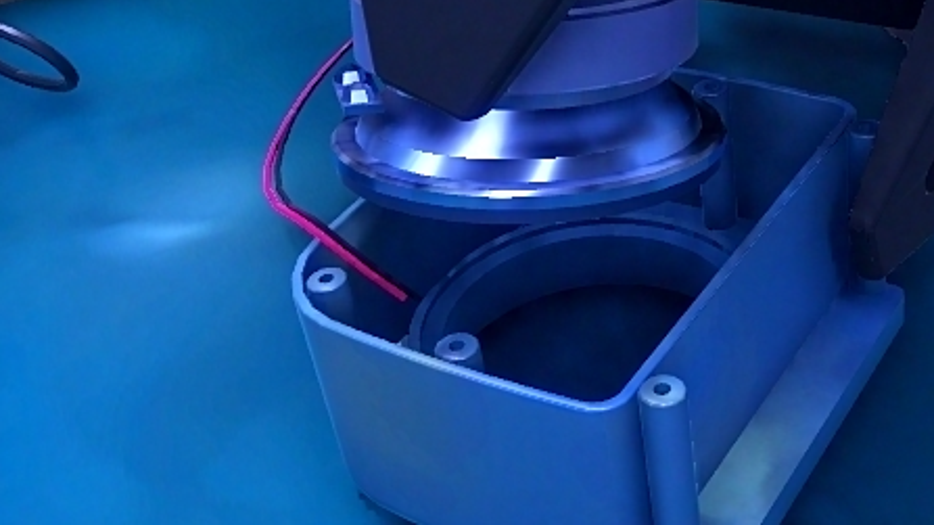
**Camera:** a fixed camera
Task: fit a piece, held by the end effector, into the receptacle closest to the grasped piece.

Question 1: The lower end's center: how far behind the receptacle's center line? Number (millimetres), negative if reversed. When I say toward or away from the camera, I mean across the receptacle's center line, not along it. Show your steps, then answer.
Lower end at [529, 152], receptacle at [570, 193]
Gap along the axis ≈ 12.9 mm
Pushed straight in, it lands at [541, 230]
Its miss has a component of 32.1 px toward the viewer
Scale that way ≈ 3.87 px/mm
Offset = 32.1 / 3.87 = 8.3 mm
Final answer: -8.3

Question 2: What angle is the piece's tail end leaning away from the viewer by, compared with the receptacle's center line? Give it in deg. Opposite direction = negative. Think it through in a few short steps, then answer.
Lower end at [529, 152]
10 mm back along its center line: [527, 81]
If it were straight, that would be at [520, 88]
The difference has a component of 7.4 px away from the viewer
At about 3.57 px/mm, that's 7.4 / 3.57 = 2.1 mm
Its tail end leans asin(2.1 / 10) = 12° that way, so its lower end points toward the viewer
Final answer: 12

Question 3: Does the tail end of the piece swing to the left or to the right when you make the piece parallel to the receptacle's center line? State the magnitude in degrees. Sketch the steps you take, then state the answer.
Lower end at [529, 152]
10 mm back along its center line: [527, 81]
If it were straight, that would be at [520, 88]
The difference has a component of 8.2 px to the right
At about 7.55 px/mm, that's 8.2 / 7.55 = 1.1 mm
Its tail end leans asin(1.1 / 10) = 6° that way, so its lower end points to the left
Final answer: Left, 6°

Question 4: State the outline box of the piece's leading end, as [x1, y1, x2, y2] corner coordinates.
[336, 97, 722, 224]

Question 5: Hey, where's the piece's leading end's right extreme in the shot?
[721, 144]

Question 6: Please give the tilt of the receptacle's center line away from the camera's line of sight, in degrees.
57°
